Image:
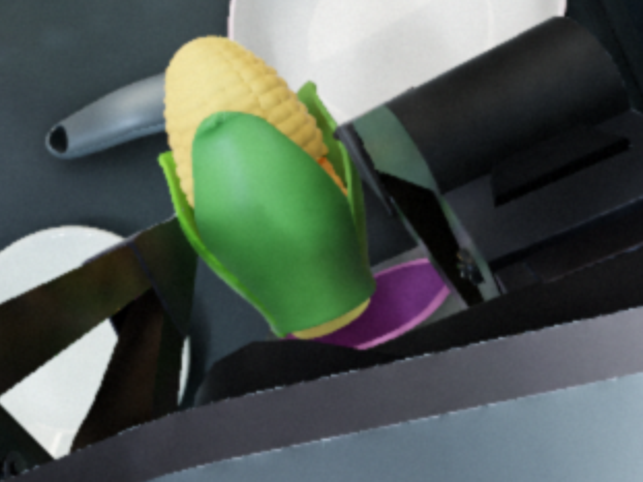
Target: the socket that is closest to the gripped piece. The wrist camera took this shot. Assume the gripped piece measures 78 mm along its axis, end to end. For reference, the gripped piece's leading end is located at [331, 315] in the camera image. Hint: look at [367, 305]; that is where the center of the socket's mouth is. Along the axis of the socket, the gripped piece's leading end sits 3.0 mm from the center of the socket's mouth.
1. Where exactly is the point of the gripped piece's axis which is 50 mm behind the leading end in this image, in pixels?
[244, 143]

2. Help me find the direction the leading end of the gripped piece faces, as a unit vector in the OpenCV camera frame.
[0.45, 0.89, 0.11]

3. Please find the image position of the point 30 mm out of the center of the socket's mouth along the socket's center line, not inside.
[317, 205]

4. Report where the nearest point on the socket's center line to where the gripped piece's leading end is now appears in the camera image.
[362, 295]

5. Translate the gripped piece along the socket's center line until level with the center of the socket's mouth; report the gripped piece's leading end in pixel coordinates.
[336, 325]

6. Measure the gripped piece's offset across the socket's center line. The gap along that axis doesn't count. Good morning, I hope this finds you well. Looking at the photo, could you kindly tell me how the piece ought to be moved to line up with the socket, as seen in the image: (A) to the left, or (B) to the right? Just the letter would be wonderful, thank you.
B

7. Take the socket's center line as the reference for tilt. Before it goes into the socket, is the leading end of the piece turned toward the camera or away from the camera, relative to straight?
away

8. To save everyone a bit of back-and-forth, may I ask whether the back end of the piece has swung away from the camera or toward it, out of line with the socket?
Toward
